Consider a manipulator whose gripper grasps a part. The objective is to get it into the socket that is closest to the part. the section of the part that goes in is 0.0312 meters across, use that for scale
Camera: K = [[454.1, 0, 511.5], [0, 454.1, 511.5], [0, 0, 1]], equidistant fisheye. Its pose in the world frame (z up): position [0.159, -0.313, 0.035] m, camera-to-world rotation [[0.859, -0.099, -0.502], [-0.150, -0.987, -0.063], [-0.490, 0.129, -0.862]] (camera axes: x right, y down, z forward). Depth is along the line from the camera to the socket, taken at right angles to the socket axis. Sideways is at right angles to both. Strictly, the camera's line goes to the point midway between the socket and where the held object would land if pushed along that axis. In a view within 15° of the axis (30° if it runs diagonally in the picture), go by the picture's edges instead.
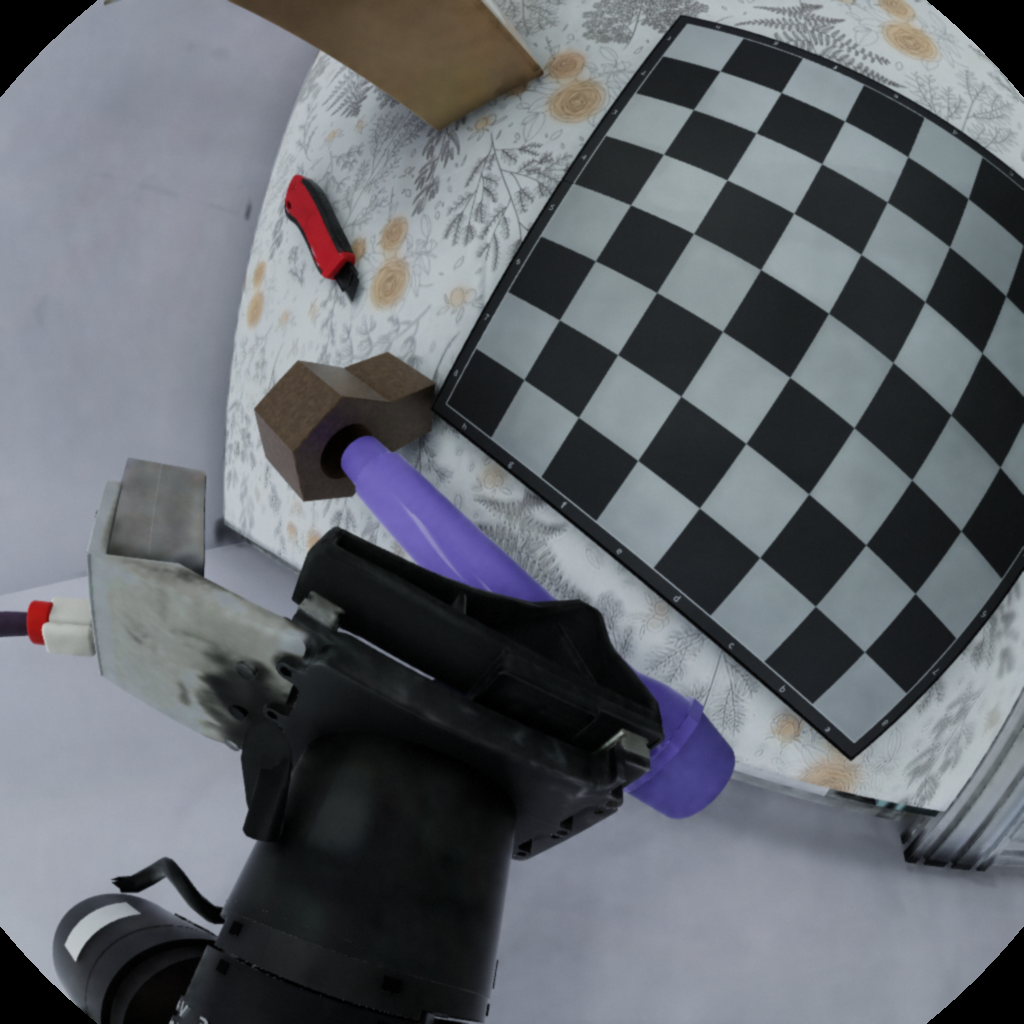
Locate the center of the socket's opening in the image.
(347, 451)

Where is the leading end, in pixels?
(359, 454)

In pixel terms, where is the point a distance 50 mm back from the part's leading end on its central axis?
(414, 512)

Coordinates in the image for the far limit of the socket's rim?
(361, 464)

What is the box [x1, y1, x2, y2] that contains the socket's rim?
[320, 423, 372, 479]

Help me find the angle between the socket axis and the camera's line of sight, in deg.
50°

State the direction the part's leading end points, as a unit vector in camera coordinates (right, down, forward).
[-0.70, -0.63, 0.35]

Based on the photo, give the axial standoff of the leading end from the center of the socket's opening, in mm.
7.1 mm

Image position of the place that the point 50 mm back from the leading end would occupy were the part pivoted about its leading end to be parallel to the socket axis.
(419, 507)

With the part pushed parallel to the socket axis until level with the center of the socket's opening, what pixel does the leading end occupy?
(352, 447)

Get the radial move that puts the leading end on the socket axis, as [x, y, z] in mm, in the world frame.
[-1.8, -2.0, 2.2]

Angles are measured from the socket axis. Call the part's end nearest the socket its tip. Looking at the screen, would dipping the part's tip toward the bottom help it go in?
Yes

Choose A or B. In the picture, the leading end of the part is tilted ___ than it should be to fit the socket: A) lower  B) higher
B

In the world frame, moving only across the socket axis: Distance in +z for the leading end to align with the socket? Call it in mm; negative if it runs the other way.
+2.2

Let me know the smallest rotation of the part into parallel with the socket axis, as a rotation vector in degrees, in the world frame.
[1, 2, 3]

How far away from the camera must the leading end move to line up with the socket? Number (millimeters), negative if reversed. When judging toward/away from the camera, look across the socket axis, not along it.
-0.5

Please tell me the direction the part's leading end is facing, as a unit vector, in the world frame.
[-0.71, 0.70, -0.04]
